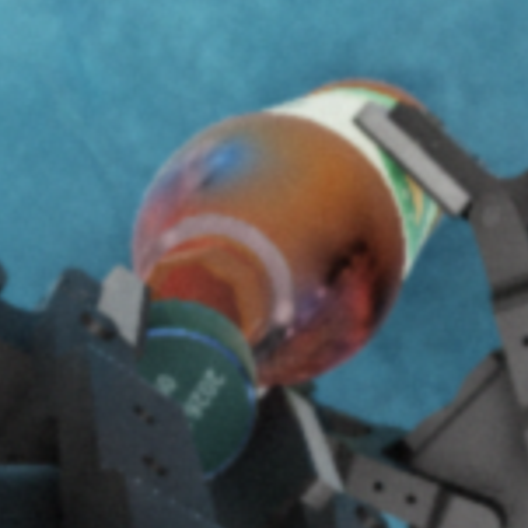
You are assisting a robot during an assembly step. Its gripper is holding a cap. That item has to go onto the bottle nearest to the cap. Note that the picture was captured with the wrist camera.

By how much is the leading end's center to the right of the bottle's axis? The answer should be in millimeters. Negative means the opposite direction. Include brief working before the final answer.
Leading end at (173, 376), bottle at (191, 314)
Gap along the axis ≈ 14.9 mm
Pushed straight on, it lands at (201, 349)
Its miss has a component of 10.5 px right
Scale that way ≈ 5.07 px/mm
Offset = 10.5 / 5.07 = 2.1 mm
Answer: +2.1
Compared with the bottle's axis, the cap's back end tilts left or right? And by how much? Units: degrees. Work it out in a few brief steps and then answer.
Leading end at (173, 376)
10 mm back along its center line: (171, 397)
If it were straight, that would be at (152, 396)
The difference has a component of 17.8 px right
At about 5.71 px/mm, that's 17.8 / 5.71 = 3.1 mm
Its back end leans asin(3.1 / 10) = 18° that way, so its leading end points left
Answer: 18° right
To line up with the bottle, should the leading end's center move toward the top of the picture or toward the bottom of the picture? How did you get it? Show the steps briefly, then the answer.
Leading end at (173, 376), bottle at (191, 314)
Gap along the axis ≈ 14.9 mm
Pushed straight on, it lands at (201, 349)
Its miss has a component of 33.9 px toward the bottom of the picture
Scale that way ≈ 5.02 px/mm
Offset = 33.9 / 5.02 = 6.8 mm
Answer: Up
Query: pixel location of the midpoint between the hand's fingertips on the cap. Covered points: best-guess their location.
(176, 392)
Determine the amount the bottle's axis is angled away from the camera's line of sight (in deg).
26
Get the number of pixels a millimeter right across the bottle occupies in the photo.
5.1
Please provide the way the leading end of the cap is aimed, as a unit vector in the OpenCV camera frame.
[0.08, -0.18, 0.98]
